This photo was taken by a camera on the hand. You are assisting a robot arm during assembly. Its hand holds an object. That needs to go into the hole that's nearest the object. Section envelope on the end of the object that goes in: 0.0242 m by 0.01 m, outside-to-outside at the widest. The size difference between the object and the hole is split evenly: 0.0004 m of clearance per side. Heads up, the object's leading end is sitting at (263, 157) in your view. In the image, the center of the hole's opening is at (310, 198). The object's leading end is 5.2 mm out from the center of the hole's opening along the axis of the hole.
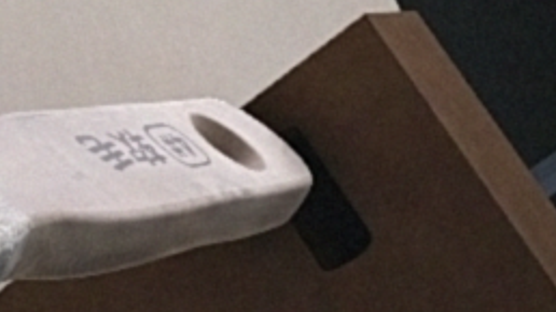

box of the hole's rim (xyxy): [246, 120, 376, 277]
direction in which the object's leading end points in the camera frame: [0.40, -0.03, 0.92]
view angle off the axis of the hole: 20°
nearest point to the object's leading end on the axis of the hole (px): (300, 202)
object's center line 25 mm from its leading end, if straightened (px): (206, 171)
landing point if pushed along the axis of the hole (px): (273, 154)
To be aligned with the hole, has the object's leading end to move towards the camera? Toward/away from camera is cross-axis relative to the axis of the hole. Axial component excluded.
yes
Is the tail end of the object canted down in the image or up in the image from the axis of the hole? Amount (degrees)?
1° up
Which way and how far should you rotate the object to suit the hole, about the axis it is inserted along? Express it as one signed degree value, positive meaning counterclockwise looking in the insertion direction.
-17°
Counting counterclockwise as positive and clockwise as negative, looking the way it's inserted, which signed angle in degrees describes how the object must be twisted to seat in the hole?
-17°
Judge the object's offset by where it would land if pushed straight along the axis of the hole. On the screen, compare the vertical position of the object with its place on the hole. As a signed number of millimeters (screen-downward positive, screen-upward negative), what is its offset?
-9.0 mm
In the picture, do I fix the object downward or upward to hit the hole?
Fix it downward in the picture.
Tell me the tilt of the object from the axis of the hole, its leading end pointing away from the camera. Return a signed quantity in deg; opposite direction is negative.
0
